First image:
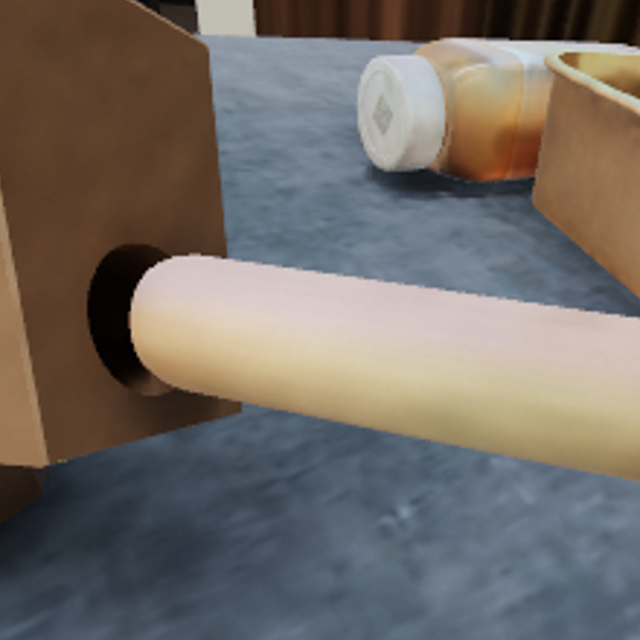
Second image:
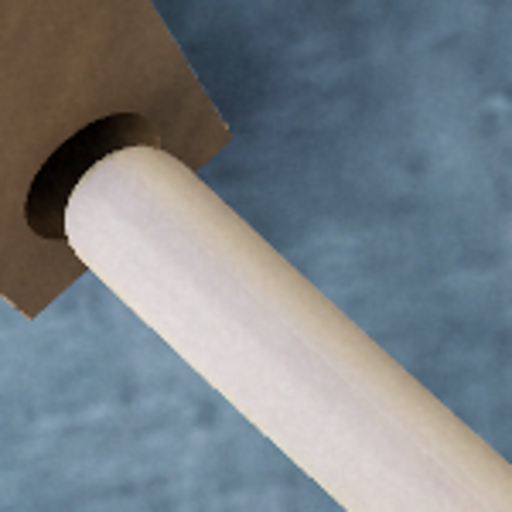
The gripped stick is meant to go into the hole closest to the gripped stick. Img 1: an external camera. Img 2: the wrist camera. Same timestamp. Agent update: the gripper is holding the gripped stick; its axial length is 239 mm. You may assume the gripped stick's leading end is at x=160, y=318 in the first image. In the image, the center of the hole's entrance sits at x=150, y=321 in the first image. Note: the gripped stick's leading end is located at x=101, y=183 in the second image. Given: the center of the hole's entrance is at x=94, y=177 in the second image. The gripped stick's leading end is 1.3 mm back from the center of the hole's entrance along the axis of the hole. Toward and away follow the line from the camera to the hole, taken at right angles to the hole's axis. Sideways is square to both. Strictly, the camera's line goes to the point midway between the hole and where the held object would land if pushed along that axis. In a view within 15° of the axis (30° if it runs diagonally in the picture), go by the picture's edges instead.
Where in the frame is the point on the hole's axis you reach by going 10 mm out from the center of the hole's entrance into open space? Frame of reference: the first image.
x=223, y=320
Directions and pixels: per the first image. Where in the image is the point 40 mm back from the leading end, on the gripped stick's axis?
x=496, y=376
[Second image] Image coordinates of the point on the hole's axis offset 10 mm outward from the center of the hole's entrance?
x=153, y=232
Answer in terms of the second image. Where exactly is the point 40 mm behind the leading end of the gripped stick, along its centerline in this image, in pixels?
x=367, y=420
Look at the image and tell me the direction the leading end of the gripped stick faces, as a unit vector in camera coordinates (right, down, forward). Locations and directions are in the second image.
[-0.75, -0.65, 0.12]
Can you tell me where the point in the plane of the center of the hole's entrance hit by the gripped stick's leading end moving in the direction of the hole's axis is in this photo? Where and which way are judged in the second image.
x=93, y=175
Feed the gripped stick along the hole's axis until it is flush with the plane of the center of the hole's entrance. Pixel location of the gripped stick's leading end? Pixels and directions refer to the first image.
x=151, y=318
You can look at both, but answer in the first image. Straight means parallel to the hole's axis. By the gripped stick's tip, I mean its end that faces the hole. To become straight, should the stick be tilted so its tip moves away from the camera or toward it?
It should be tilted so its tip moves away from the camera.
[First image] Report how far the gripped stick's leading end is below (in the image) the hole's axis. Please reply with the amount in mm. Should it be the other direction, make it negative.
-0.3
